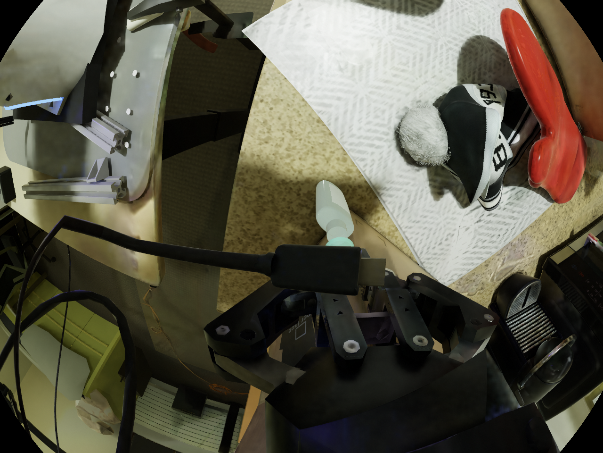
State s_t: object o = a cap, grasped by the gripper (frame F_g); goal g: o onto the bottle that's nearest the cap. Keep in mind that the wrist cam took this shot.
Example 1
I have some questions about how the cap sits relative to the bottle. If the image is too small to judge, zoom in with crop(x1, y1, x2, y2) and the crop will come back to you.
crop(300, 210, 400, 310)
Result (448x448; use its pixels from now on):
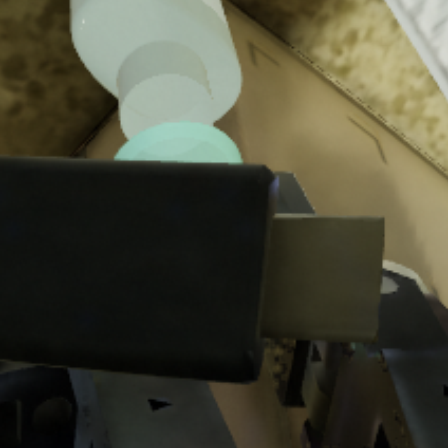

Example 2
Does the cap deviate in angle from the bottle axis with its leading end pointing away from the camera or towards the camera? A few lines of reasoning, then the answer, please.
Leading end at [176, 170]
10 mm back along its center line: [183, 212]
If it were straight, that would be at [181, 205]
The difference has a component of 7.7 px away from the camera
At about 4.96 px/mm, that's 7.7 / 4.96 = 1.6 mm
Its tail end leans asin(1.6 / 10) = 9° that way, so its leading end points towards the camera
So: Towards

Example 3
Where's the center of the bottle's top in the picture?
[167, 115]

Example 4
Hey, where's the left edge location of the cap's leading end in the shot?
[110, 181]

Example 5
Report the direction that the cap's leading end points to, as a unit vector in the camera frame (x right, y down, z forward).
[0.01, -0.61, 0.80]

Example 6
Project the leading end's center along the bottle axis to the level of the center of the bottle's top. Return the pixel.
[167, 116]

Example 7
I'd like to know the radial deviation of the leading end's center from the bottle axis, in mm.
0.2 mm
